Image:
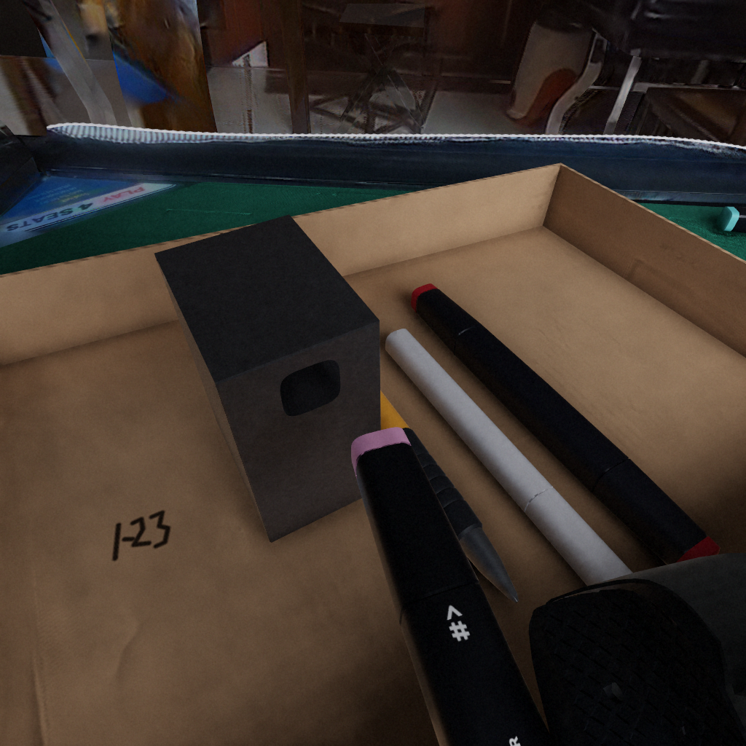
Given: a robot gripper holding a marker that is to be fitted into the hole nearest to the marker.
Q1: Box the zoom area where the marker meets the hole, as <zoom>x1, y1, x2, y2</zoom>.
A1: <zoom>230, 260, 670, 700</zoom>
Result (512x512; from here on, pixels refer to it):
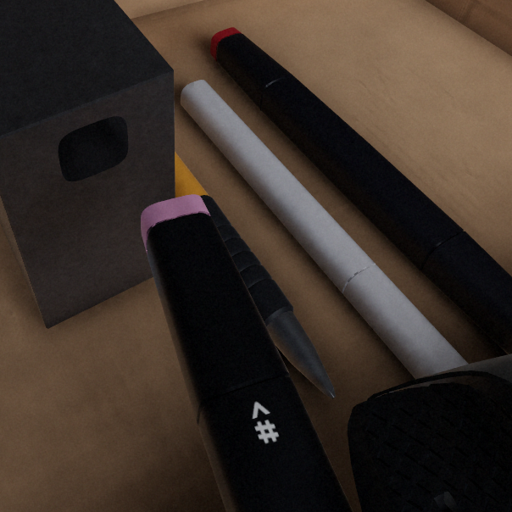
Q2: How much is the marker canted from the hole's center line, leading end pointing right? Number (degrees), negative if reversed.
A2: 11
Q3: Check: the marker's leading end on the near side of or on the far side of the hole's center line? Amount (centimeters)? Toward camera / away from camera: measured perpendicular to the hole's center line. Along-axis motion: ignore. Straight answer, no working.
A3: 0.23 cm to the far side
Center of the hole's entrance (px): (94,149)
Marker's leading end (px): (170,214)
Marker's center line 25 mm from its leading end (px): (216,332)
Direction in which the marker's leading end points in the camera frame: [-0.30, -0.70, 0.65]
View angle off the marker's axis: 56°
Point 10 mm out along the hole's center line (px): (115,182)
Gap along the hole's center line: 2.22 cm
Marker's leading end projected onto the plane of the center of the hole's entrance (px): (120,141)
